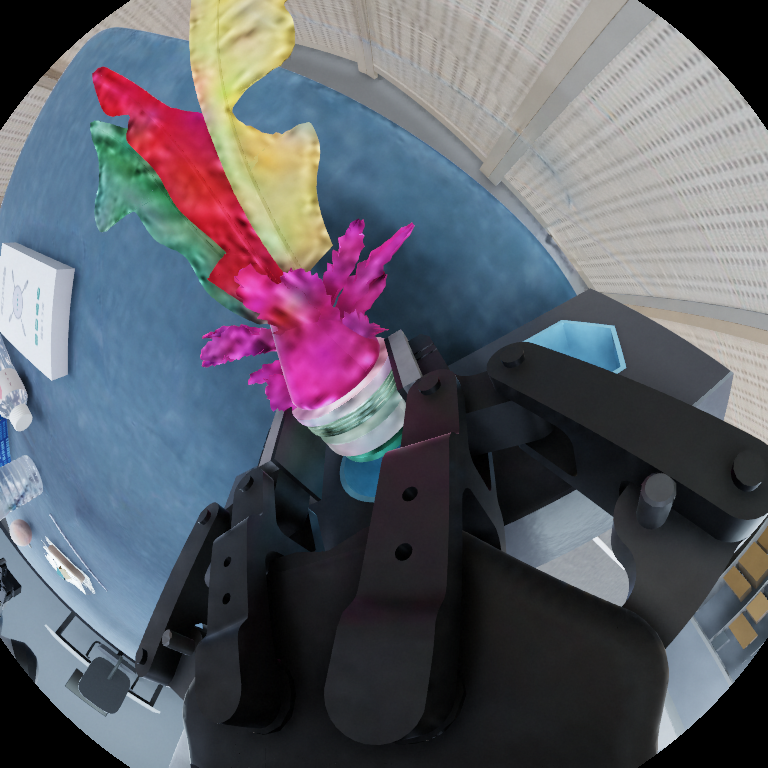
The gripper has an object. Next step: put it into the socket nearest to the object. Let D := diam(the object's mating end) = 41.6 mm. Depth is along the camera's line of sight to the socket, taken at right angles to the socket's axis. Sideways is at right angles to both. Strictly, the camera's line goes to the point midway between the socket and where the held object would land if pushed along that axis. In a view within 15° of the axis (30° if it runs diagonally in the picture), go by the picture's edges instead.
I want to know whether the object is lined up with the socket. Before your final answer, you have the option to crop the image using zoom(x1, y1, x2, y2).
zoom(50, 0, 520, 470)
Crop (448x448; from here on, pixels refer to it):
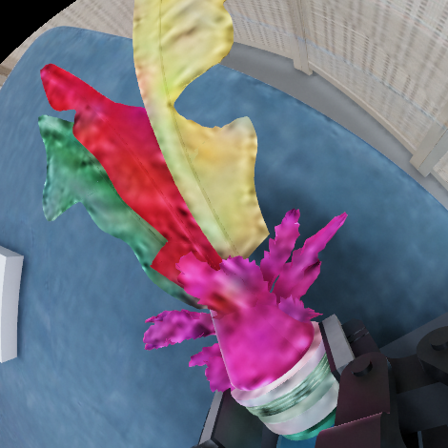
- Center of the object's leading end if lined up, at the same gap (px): [318, 412]
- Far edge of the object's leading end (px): [300, 389]
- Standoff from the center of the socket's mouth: 7.6 mm
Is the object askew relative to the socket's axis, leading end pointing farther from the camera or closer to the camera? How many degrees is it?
1 degree farther
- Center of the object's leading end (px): [313, 406]
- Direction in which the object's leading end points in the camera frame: [0.51, 0.72, 0.47]
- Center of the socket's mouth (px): [327, 424]
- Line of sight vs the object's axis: 56 degrees
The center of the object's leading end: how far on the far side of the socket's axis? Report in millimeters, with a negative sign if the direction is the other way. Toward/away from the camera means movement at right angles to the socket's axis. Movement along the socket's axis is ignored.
5.3
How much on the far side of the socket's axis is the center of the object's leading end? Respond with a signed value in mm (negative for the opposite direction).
5.3
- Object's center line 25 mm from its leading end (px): [278, 362]
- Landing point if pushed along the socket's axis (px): [323, 418]
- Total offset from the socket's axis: 5.3 mm
